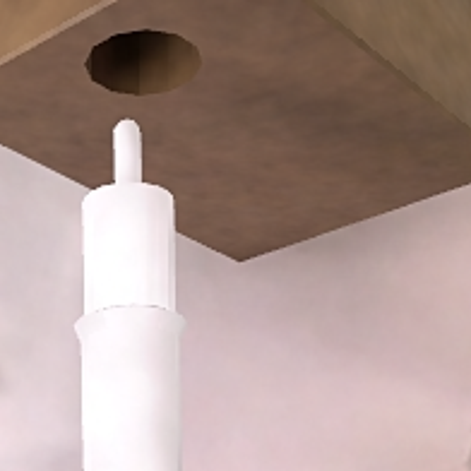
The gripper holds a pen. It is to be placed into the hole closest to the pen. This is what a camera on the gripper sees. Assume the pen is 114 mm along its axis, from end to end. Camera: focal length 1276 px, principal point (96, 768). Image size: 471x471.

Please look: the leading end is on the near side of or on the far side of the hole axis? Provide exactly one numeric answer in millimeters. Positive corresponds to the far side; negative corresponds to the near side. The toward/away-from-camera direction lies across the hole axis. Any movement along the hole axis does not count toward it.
-3.2

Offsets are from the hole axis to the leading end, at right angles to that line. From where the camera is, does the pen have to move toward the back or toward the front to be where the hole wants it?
back

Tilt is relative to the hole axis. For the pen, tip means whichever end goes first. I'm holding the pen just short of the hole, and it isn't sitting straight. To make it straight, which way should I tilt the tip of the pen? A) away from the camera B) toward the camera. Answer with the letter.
A

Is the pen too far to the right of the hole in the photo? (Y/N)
N
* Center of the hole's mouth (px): (143, 64)
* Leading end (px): (126, 120)
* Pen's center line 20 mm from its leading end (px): (130, 314)
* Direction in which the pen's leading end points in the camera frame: [-0.02, -1.00, -0.02]
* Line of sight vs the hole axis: 61 degrees
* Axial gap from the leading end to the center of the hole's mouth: 7.7 mm
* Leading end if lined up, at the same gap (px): (144, 135)
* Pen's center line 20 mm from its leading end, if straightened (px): (128, 312)
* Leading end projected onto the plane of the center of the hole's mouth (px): (125, 47)
